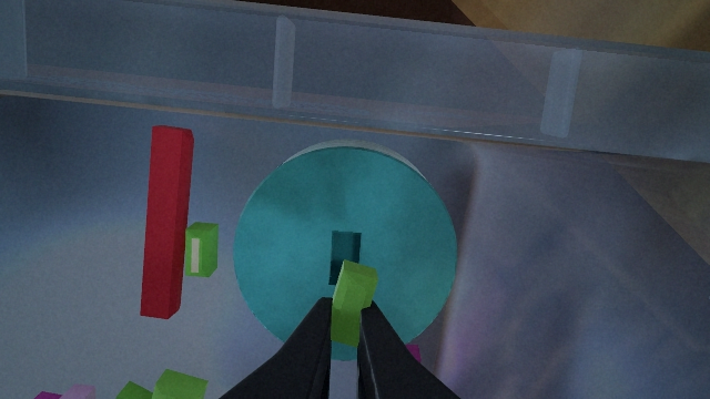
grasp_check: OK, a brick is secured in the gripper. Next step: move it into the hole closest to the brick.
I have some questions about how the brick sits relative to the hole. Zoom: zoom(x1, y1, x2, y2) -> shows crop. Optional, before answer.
zoom(290, 200, 460, 370)
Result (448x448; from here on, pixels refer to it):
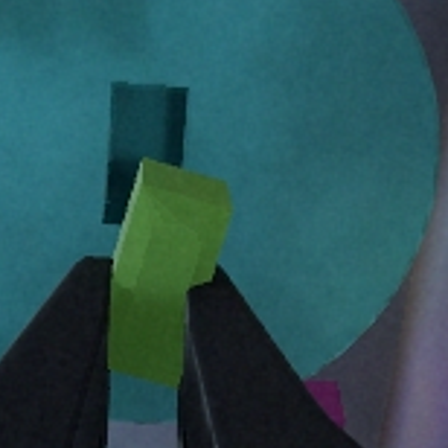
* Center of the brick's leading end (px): (159, 252)
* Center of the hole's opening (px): (145, 156)
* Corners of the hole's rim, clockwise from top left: (111, 81), (189, 87), (177, 229), (102, 224)
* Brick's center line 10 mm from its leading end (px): (159, 288)
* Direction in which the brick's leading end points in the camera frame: [-0.01, -0.10, 0.99]
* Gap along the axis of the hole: 27 mm
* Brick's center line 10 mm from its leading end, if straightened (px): (157, 299)
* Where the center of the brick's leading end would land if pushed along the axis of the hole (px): (165, 156)

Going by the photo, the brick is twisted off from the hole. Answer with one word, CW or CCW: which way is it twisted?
CW

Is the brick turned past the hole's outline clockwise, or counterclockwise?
clockwise

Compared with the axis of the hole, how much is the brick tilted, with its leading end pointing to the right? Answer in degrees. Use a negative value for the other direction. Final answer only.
-1

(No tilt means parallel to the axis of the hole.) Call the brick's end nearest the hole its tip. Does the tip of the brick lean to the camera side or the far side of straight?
It leans to the far side, by 6°.

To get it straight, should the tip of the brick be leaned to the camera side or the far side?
Lean it 6° to the camera side.

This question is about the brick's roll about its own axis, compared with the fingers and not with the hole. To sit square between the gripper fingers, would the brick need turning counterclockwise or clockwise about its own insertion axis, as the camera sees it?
Counterclockwise

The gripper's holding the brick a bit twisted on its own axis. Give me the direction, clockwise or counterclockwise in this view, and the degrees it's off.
Clockwise, 14°

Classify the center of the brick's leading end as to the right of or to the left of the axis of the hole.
Right
